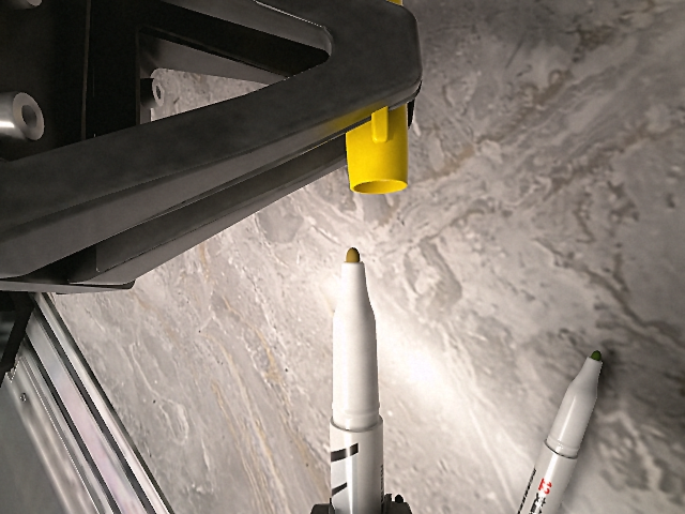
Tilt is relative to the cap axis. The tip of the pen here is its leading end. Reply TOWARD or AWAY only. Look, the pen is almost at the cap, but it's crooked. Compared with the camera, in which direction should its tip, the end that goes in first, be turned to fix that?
AWAY
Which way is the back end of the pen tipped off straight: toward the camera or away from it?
The back end is tipped away from the camera.
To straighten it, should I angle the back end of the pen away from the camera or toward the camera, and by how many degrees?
Toward the camera, 11 degrees
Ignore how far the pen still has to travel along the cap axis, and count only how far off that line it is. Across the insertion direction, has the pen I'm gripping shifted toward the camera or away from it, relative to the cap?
It has shifted toward the camera.
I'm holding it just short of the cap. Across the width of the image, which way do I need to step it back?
To the right.
